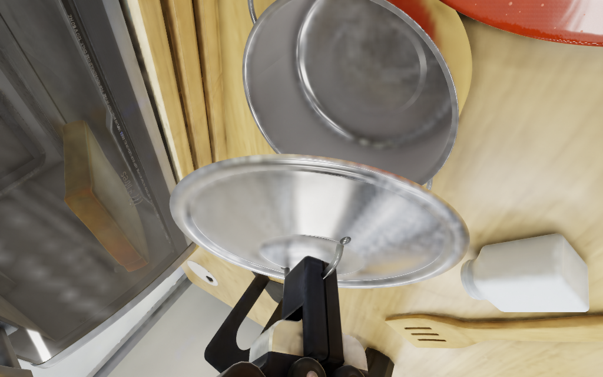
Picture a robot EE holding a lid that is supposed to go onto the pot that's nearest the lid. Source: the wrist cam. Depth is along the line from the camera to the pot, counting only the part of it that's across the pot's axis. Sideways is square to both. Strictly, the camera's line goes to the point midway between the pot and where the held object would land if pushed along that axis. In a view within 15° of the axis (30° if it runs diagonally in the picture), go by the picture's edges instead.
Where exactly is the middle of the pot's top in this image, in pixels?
[334, 115]
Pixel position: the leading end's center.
[313, 238]
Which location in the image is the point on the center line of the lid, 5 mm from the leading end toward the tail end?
[311, 249]
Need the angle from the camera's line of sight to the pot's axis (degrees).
41°
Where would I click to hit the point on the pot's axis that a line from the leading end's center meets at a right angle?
[269, 192]
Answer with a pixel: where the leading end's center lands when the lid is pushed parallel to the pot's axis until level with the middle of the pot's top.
[366, 155]
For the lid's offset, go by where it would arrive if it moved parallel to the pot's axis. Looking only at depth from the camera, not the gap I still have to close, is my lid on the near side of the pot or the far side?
It's on the far side.
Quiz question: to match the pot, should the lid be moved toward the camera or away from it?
Toward it
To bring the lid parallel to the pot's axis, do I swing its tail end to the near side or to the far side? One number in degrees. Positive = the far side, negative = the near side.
-1
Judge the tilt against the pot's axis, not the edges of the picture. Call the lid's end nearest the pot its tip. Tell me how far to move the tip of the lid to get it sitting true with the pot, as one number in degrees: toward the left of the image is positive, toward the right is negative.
-23°
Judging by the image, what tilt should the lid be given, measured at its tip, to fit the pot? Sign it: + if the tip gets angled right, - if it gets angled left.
23°
